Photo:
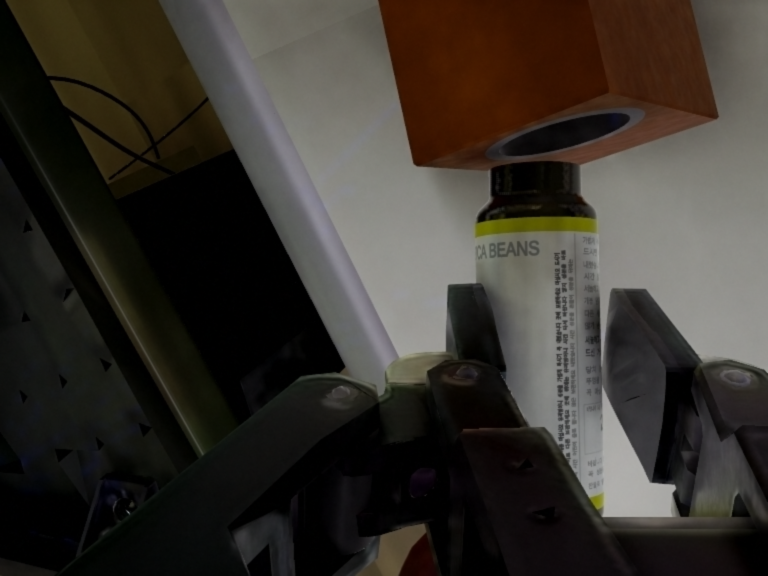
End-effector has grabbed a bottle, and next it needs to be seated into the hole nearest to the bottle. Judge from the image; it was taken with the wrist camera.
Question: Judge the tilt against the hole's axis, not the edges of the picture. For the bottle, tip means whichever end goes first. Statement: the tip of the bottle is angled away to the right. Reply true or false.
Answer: true
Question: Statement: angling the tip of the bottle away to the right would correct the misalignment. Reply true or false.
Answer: false
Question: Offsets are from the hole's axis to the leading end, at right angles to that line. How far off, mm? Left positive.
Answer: 7.0 mm
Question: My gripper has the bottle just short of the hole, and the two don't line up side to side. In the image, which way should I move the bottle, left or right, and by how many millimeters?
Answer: Right, 7.0 mm
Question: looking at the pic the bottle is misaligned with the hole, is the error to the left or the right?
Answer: to the left
